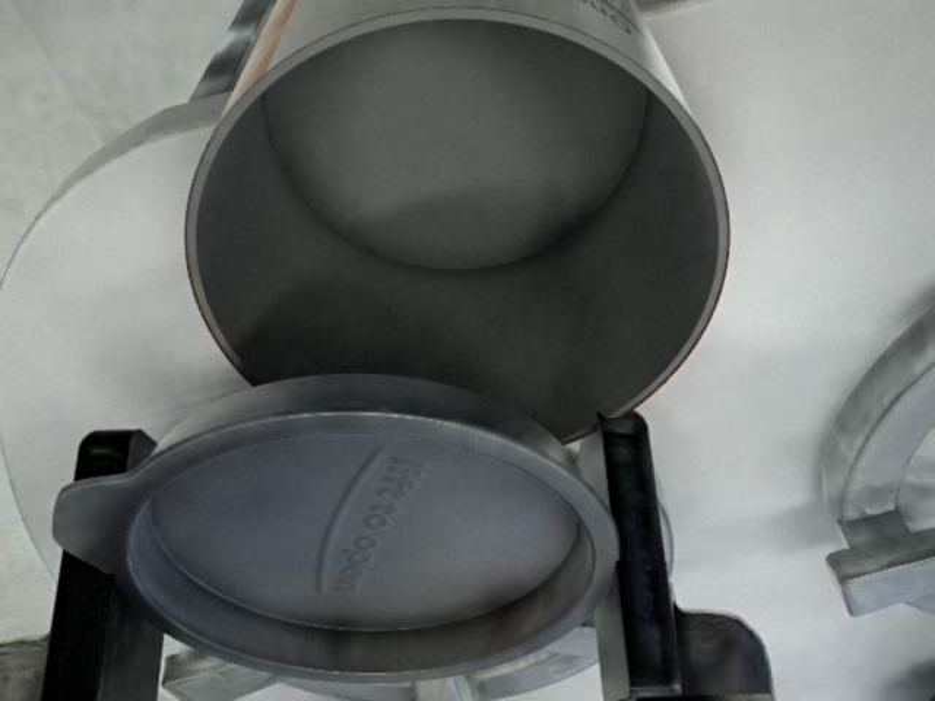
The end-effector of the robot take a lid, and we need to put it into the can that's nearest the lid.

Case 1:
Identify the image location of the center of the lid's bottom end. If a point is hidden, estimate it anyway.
(368, 523)
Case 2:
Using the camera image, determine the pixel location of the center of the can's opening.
(458, 278)
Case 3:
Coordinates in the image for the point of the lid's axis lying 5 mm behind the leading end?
(366, 556)
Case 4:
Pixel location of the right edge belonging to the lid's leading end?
(586, 528)
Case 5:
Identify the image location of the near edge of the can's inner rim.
(481, 17)
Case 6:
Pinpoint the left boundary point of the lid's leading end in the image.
(142, 518)
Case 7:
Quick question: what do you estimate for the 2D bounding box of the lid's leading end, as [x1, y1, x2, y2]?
[139, 374, 590, 626]
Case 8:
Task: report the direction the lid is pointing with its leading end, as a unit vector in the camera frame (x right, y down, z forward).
[-0.03, -0.71, 0.70]
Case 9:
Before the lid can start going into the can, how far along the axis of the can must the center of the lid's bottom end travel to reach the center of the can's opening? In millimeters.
9.9 mm
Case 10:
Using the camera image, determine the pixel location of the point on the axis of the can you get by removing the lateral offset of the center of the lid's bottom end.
(459, 330)
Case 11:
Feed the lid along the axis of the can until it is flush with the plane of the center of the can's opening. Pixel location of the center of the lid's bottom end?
(373, 469)
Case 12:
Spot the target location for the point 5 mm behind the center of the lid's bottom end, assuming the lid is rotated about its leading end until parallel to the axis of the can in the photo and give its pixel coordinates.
(366, 554)
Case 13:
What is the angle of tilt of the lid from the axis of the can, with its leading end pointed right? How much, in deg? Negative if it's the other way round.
-0.9
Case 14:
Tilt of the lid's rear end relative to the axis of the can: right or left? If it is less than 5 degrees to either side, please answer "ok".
ok
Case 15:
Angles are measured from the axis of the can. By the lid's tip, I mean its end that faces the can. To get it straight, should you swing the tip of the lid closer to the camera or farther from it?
farther
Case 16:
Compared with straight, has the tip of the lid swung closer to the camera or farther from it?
closer
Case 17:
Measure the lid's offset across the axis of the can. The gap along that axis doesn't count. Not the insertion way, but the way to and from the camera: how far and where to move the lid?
34.4 mm closer to the camera
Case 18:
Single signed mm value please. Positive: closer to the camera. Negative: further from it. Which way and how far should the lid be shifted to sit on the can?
34.4
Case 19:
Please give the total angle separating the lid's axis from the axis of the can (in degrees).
5.3
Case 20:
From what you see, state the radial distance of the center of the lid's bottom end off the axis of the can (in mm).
35.8
